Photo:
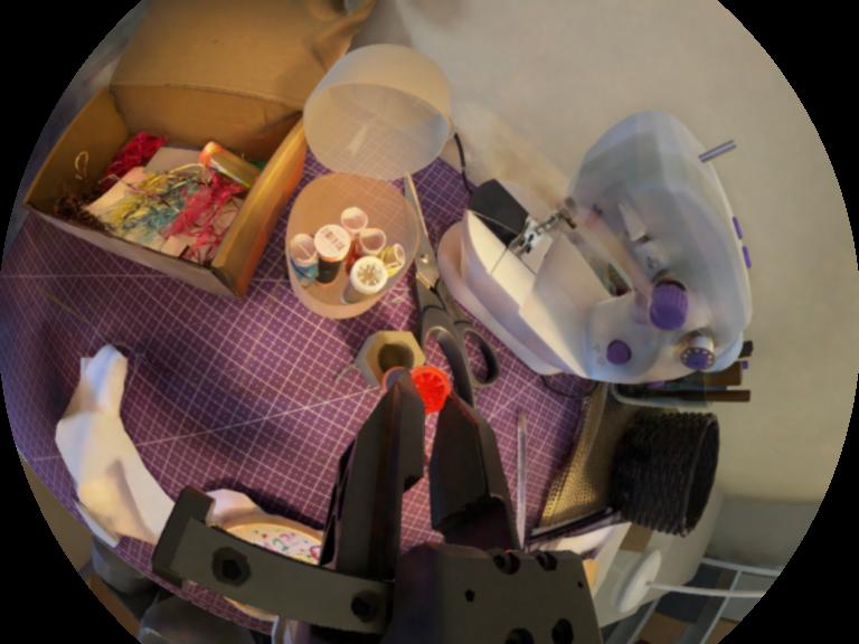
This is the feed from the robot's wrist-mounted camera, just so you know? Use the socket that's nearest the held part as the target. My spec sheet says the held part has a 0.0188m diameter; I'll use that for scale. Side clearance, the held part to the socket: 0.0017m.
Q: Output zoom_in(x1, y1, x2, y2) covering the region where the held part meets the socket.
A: zoom_in(340, 310, 490, 460)
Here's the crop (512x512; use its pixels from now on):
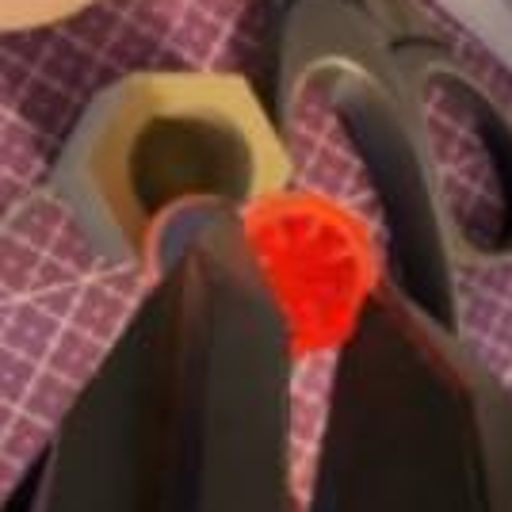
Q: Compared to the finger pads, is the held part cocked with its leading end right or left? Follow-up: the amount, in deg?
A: 3° right
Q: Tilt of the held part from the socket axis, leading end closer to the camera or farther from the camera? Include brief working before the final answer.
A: If it were straight, the held part would be seen about 18° from end-on
It's seen about 12° from end-on
Its rear end leans 18 - 12 = 6° closer to the camera, so its leading end points farther from the camera
=> Farther
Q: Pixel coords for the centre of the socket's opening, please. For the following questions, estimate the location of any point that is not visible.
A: (192, 168)
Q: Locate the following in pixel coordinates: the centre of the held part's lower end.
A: (199, 251)
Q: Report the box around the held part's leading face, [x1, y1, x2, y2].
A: [143, 194, 254, 308]
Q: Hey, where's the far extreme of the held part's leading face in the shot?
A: (255, 251)
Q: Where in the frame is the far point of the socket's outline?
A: (254, 169)
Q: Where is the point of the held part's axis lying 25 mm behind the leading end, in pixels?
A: (235, 259)
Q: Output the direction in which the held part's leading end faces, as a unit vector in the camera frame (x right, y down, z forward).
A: [-0.30, 0.15, 0.94]
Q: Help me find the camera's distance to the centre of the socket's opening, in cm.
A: 17.3 cm
